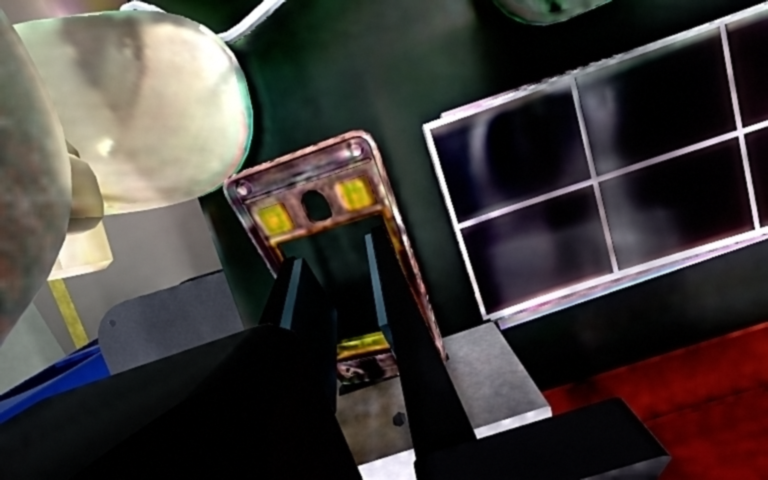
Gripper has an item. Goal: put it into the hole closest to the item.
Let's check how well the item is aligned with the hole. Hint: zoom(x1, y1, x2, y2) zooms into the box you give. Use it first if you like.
zoom(150, 60, 570, 480)
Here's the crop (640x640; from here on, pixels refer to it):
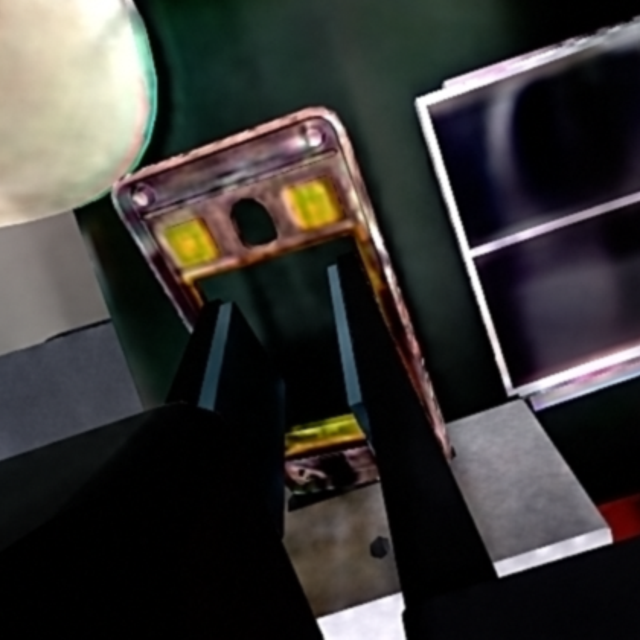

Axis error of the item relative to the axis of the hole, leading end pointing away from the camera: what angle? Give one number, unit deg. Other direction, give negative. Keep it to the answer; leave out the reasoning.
0.6

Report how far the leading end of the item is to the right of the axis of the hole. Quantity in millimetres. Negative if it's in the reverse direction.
0.2

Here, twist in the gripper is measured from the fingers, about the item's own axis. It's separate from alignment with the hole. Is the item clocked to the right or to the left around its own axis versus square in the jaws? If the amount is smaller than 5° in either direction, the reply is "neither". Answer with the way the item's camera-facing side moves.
left

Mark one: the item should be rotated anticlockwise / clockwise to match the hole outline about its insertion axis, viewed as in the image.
anticlockwise

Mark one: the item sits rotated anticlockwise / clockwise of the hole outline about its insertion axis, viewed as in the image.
clockwise
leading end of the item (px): x=369, y=475
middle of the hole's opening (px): x=369, y=476
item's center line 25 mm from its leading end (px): x=339, y=410
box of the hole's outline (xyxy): [287, 441, 456, 513]
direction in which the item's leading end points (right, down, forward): [0.32, 0.86, 0.41]
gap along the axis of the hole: 0.5 mm
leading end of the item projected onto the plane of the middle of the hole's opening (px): x=370, y=476
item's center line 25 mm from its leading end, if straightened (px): x=338, y=410
